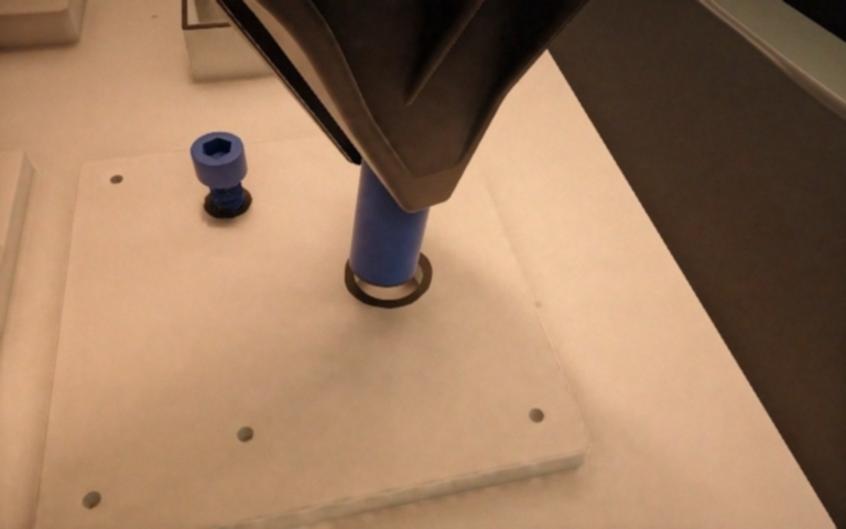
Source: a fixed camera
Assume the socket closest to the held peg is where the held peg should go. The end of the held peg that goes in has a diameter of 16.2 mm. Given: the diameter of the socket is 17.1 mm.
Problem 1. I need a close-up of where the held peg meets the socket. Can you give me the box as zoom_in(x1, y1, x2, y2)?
zoom_in(290, 180, 490, 380)
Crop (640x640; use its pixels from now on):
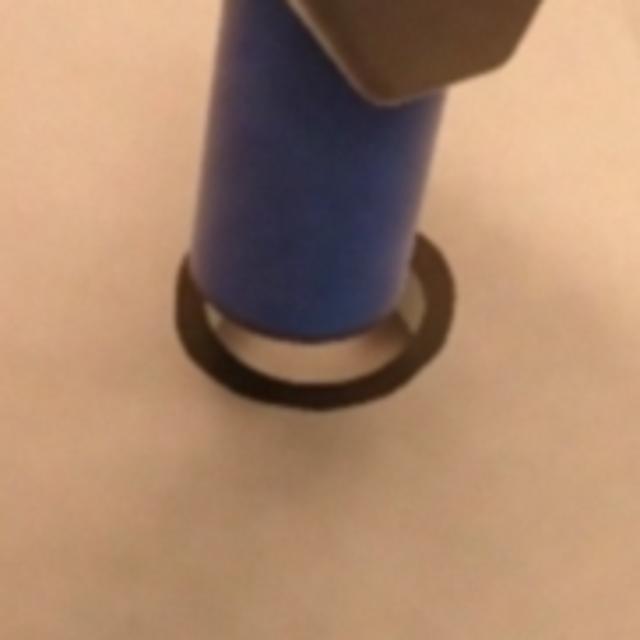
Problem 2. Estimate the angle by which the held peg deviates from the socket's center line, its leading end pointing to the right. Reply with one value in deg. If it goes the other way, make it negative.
-7
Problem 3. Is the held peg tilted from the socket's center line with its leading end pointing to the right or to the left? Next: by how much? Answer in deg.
left, 7°
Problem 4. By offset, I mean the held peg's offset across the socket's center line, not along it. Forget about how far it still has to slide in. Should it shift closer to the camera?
No
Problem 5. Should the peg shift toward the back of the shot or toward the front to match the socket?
Toward the back
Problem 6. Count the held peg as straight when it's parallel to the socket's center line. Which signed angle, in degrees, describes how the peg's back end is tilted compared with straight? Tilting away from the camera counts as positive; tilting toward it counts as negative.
+6°
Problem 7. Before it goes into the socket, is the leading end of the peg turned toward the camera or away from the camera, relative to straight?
toward
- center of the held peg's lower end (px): [296, 270]
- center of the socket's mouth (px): [315, 296]
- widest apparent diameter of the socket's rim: 219 px
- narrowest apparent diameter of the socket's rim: 169 px
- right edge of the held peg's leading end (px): [403, 281]
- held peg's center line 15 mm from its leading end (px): [323, 118]
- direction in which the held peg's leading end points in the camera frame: [-0.17, 0.71, 0.68]
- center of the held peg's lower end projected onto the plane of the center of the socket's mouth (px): [295, 328]
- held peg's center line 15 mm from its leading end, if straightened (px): [298, 131]
